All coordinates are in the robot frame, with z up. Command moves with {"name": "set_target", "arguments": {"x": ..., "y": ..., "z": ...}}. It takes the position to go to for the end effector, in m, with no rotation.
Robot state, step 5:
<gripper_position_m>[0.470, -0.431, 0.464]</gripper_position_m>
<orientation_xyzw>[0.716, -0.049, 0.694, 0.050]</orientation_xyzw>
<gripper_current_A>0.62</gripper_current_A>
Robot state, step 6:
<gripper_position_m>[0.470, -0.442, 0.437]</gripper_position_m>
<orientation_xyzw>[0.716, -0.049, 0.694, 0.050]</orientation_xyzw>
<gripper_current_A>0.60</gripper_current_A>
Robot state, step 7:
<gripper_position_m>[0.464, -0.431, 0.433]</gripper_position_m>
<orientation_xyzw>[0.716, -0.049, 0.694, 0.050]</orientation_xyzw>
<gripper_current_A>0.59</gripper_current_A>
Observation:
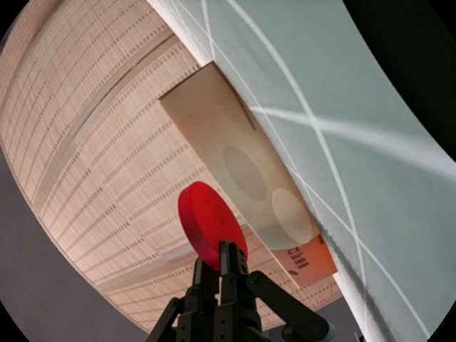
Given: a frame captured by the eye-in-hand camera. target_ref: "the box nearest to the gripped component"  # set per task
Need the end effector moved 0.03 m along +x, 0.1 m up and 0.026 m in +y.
{"name": "set_target", "arguments": {"x": 0.494, "y": -0.405, "z": 0.533}}
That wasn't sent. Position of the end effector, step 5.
[0.470, -0.431, 0.464]
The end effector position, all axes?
[0.464, -0.431, 0.433]
